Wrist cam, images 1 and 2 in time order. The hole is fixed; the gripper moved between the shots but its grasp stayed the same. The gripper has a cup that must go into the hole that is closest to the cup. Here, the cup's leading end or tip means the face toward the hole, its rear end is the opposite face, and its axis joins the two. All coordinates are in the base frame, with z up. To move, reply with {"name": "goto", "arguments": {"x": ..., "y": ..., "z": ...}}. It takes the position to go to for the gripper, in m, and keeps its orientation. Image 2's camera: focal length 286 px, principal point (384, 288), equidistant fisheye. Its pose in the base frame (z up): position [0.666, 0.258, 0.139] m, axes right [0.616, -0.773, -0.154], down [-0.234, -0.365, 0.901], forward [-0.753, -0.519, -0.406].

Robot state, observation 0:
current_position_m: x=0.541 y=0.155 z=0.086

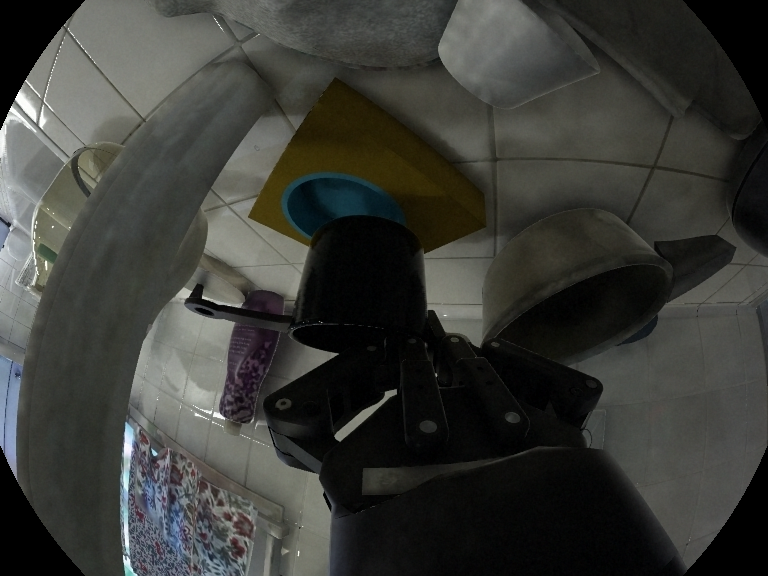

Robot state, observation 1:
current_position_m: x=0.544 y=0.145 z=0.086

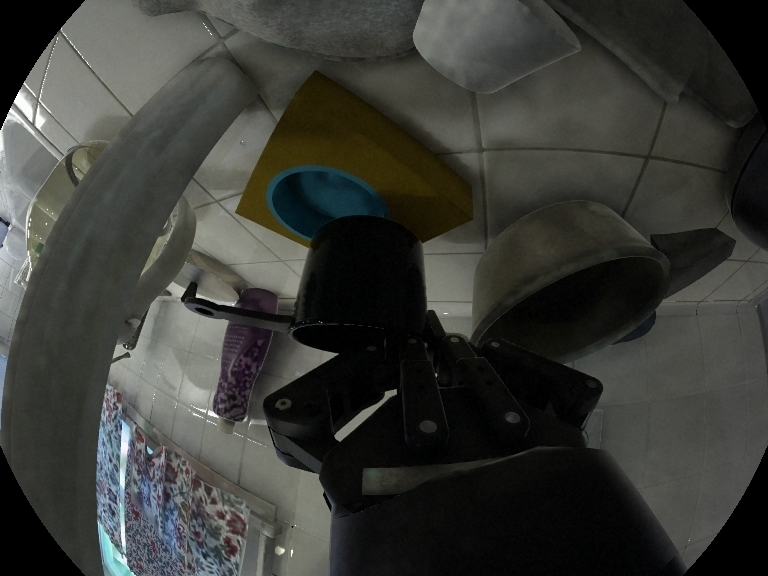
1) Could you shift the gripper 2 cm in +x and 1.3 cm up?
{"name": "goto", "arguments": {"x": 0.564, "y": 0.145, "z": 0.099}}
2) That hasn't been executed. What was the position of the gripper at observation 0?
x=0.541 y=0.155 z=0.086
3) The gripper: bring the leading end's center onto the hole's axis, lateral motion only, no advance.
{"name": "goto", "arguments": {"x": 0.533, "y": 0.174, "z": 0.086}}
